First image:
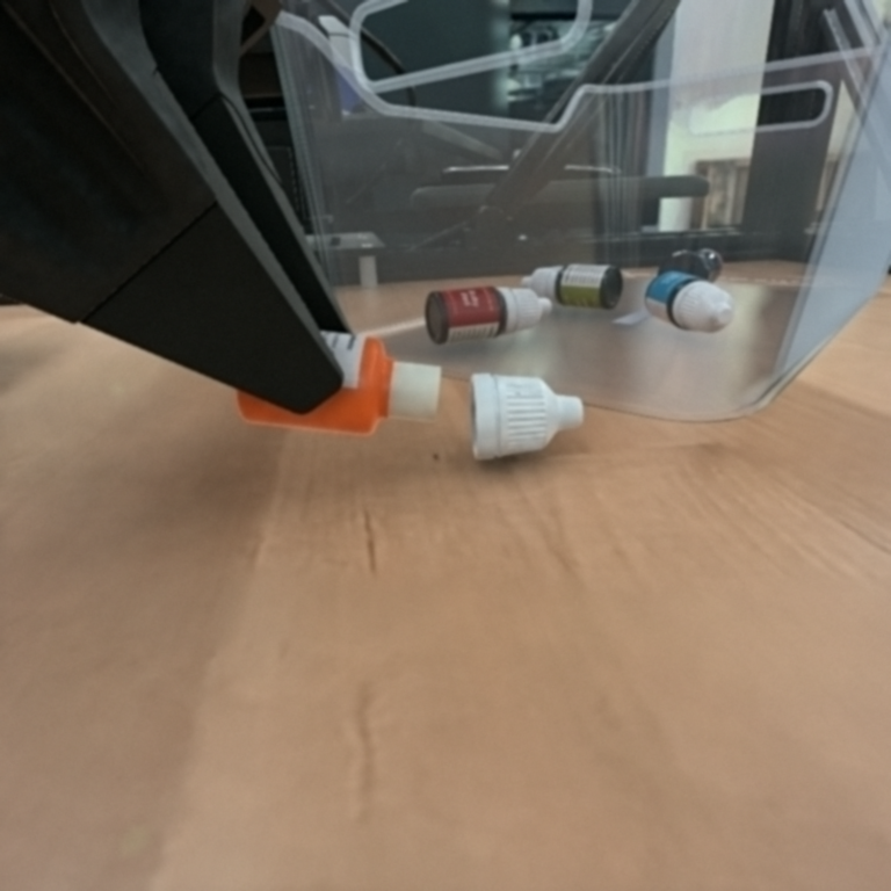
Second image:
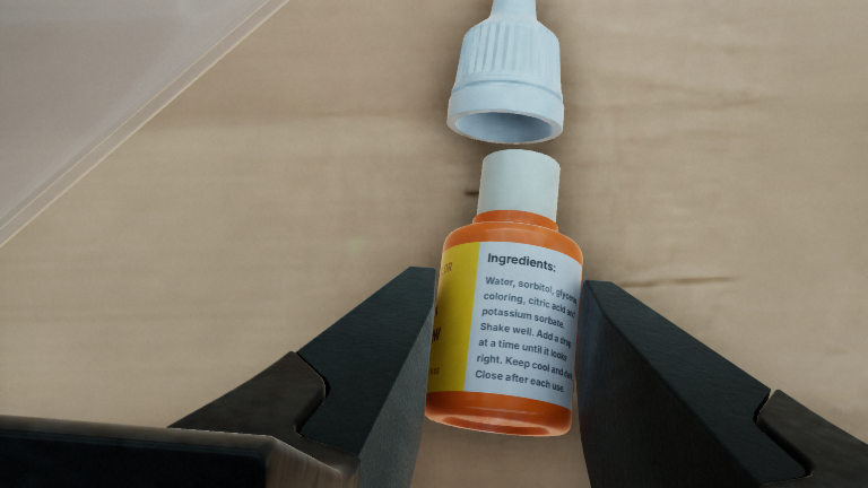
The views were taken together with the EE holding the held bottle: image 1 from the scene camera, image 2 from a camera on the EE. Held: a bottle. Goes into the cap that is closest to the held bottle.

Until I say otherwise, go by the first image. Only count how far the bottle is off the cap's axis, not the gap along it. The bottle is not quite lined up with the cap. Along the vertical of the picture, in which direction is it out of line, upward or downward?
Upward
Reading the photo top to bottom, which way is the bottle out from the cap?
Toward the top
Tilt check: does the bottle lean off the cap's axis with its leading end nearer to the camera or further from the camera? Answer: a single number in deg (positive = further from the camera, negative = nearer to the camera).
1
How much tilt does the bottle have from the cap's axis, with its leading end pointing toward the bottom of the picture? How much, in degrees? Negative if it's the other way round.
9
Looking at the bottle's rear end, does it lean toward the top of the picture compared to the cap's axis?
yes
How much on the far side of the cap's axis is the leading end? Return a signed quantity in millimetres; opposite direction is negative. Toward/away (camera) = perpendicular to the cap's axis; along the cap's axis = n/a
-4.3
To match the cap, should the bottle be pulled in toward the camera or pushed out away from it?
Pushed out
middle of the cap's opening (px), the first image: [473, 417]
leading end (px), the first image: [437, 394]
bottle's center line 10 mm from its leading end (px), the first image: [385, 388]
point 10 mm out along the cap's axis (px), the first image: [424, 419]
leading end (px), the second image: [521, 166]
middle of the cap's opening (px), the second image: [504, 127]
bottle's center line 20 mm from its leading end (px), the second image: [507, 304]
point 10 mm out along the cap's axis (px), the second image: [499, 193]
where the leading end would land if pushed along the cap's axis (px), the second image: [524, 117]
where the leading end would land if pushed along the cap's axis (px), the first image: [474, 392]
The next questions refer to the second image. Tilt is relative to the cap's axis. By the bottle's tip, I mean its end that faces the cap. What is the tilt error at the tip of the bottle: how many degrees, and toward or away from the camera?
9° away from the camera
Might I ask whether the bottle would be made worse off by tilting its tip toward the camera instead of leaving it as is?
No
